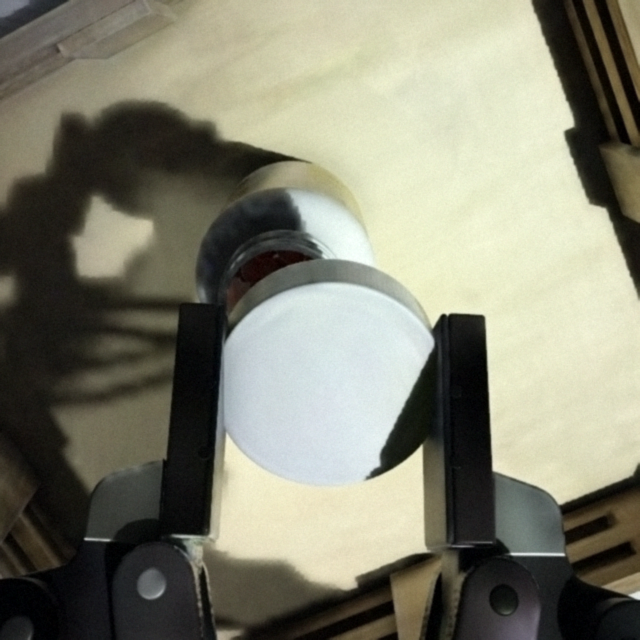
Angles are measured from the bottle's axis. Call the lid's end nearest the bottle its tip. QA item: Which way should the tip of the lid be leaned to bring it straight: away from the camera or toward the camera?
The tip should be leaned 5° away from the camera.
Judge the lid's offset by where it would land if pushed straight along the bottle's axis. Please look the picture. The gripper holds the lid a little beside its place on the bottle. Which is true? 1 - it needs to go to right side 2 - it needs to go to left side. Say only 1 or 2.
2
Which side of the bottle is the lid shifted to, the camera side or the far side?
The camera side, 12 mm.
